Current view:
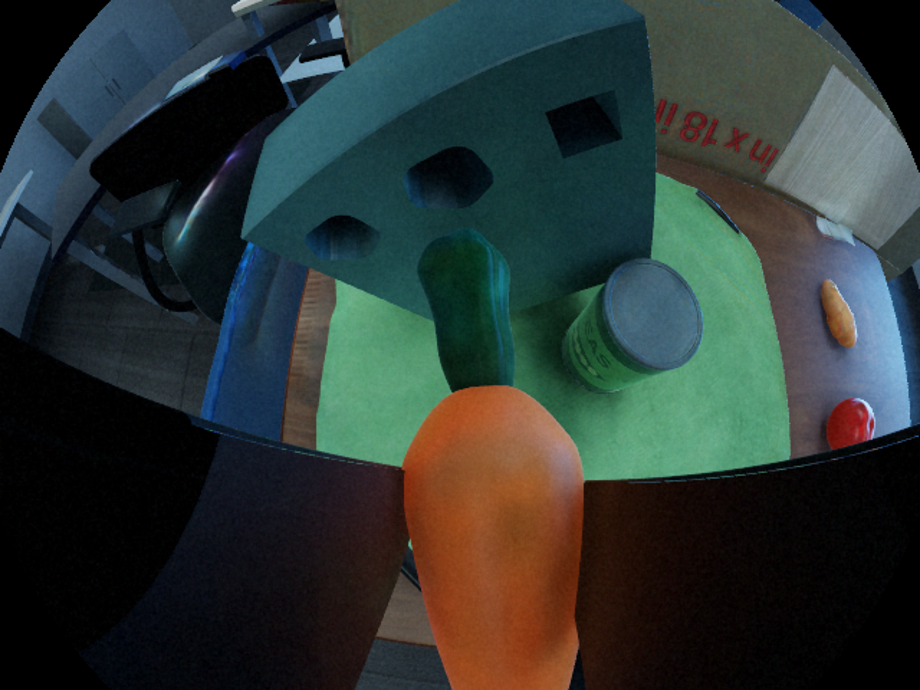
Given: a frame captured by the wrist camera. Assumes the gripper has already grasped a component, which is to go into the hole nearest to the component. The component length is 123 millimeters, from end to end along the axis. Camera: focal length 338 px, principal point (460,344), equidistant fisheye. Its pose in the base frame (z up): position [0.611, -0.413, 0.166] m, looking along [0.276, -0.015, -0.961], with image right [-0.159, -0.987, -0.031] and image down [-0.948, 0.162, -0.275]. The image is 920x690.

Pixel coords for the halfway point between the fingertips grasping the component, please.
(489,500)
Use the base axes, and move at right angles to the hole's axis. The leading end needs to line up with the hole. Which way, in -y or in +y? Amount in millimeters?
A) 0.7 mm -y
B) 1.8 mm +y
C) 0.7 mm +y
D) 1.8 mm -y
A
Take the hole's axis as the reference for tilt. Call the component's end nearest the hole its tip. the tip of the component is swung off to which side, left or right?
right
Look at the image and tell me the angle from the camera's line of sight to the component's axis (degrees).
54 degrees
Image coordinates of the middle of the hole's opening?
(449,181)
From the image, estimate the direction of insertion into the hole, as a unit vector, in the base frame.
[1.00, 0.00, 0.00]
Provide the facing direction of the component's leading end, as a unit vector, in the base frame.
[1.00, -0.03, -0.05]
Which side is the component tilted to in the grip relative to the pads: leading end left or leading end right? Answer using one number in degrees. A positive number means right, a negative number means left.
-13
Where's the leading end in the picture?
(457,242)
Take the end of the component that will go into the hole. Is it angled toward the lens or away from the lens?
Away from the lens
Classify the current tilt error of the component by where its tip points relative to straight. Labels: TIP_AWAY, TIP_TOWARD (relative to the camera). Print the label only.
TIP_AWAY
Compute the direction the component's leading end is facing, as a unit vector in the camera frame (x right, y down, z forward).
[-0.13, -0.94, 0.32]
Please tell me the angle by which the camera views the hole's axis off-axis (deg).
46 degrees
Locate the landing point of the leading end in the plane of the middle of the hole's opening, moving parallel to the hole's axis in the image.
(446,183)
